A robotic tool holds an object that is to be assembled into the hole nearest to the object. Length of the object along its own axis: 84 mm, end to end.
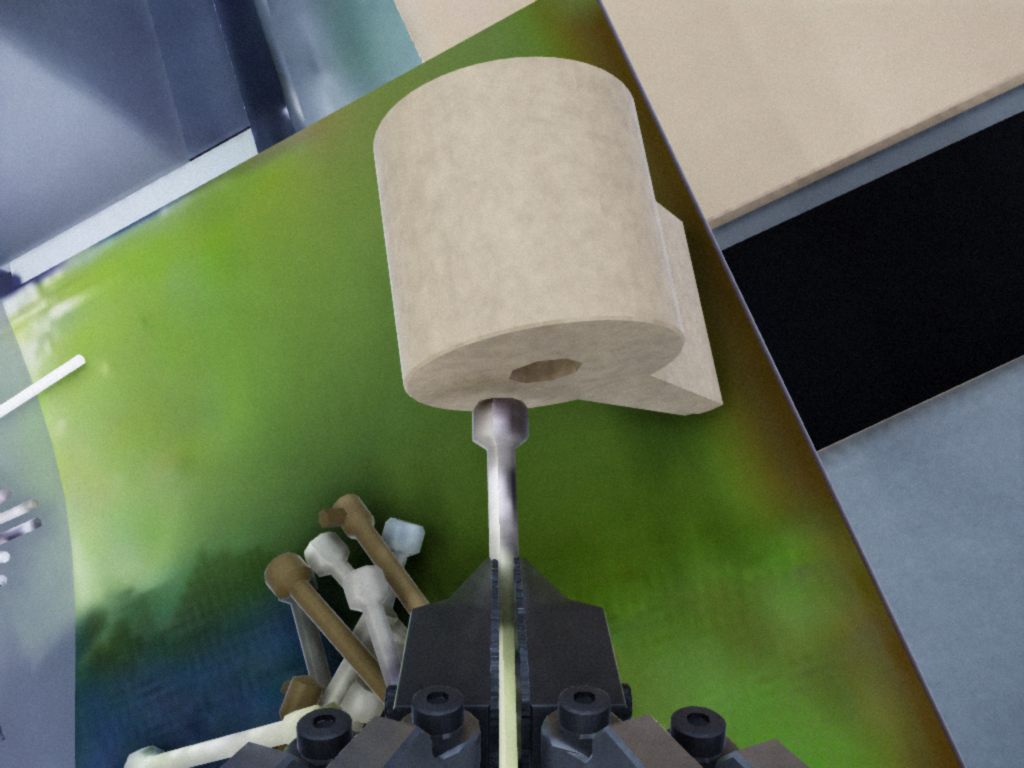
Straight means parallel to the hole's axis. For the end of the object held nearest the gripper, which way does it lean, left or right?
left
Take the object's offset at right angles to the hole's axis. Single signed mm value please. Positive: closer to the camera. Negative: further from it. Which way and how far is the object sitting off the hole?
3
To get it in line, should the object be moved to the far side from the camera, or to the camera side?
To the far side from the camera, 3 mm.
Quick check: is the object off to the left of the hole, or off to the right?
It's off to the left.
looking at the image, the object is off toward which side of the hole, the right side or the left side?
the left side
